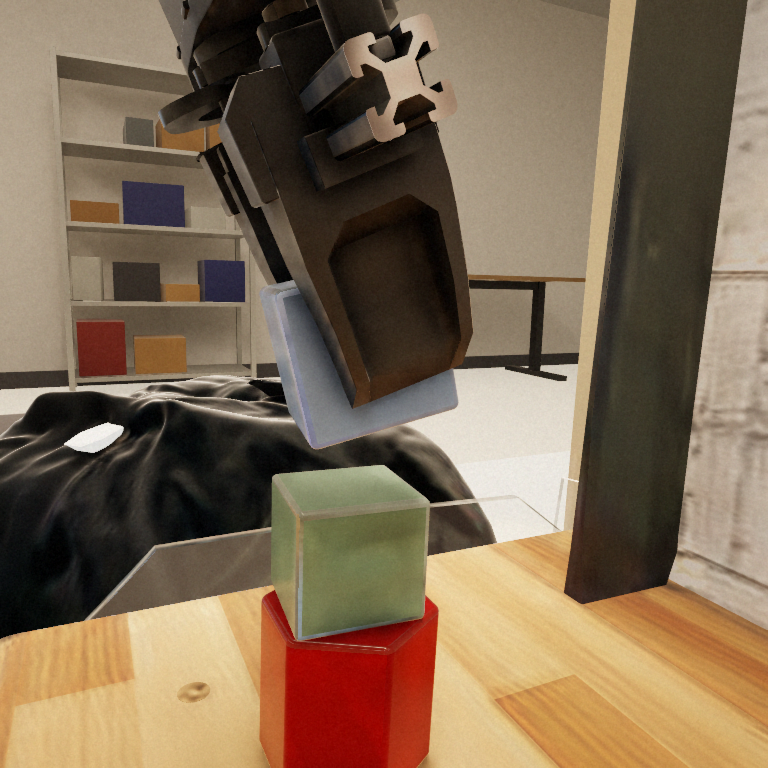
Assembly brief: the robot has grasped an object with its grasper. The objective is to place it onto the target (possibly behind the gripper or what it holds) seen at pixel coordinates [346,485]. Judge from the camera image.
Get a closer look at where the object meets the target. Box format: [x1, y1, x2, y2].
[240, 290, 630, 680]
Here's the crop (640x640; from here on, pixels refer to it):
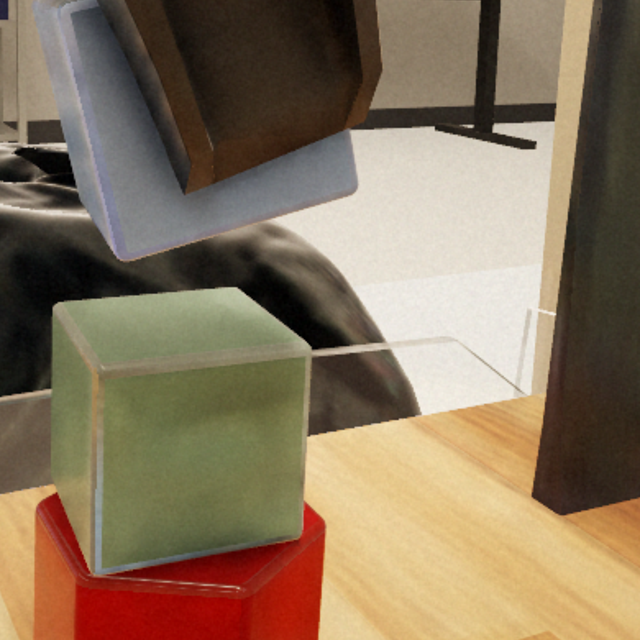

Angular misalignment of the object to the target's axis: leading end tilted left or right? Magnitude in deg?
right, 13°

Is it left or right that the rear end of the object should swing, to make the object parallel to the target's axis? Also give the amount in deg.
right, 13°

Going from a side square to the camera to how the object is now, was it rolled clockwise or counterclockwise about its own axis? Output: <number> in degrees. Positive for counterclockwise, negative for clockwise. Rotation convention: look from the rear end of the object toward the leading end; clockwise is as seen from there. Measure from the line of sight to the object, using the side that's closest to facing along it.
+12

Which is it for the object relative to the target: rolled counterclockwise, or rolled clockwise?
clockwise

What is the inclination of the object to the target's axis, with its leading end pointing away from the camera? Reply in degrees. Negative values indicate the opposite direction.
+4

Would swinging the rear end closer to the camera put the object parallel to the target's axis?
no

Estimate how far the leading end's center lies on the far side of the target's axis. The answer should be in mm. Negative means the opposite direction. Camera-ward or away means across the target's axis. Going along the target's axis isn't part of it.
-12.7

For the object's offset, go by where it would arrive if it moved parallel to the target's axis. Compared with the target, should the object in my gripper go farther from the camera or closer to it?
It should go farther from the camera.

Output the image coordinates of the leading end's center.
(211, 202)

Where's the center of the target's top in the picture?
(175, 321)

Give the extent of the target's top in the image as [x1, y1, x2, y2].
[51, 284, 314, 368]

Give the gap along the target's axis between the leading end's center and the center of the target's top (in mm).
19.7 mm

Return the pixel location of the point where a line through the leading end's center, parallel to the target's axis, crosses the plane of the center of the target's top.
(208, 353)

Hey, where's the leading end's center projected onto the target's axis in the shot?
(177, 182)

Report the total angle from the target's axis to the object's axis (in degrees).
14°
